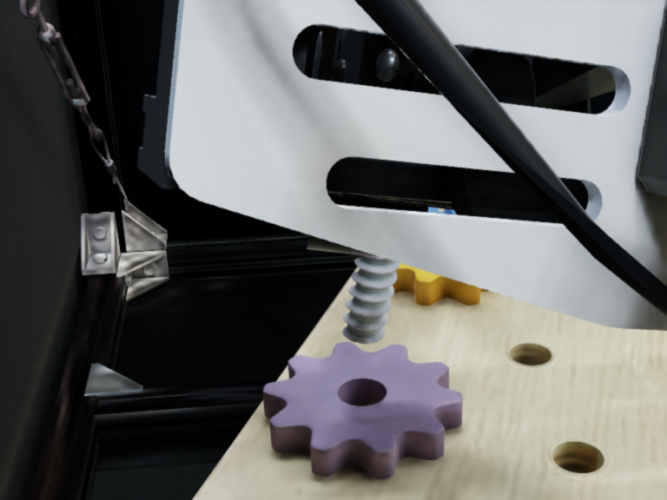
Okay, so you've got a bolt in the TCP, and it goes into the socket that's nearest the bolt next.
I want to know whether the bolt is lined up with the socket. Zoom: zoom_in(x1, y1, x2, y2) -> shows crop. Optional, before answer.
zoom_in(210, 220, 490, 500)
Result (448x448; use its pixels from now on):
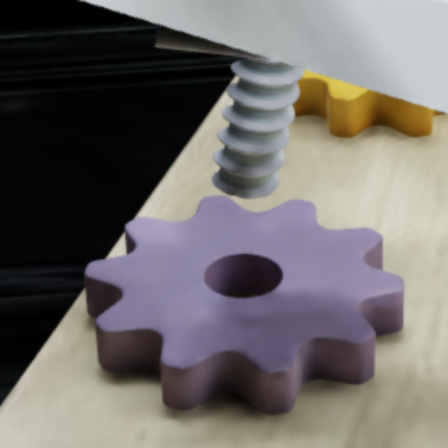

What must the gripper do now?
Tilt the bolt's back end 12° to the left and 2° toward the viewer, pivoting on its leading end. Shift the bolt 0.5 mm to the left and 4.0 mm away from the viewer. Then push it straight in.

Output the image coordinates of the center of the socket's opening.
(243, 274)

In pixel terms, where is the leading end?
(244, 185)

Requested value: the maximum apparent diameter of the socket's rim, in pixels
77

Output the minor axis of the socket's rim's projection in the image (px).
43

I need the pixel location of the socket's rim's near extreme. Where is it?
(243, 297)

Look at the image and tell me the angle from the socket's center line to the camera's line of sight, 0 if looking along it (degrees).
56

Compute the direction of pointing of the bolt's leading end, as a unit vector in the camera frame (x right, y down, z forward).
[-0.17, 0.90, 0.40]

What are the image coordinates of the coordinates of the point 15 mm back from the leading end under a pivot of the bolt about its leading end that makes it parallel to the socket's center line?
(242, 104)

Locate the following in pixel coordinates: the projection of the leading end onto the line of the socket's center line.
(240, 173)

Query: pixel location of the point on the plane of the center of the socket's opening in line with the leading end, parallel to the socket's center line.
(246, 288)
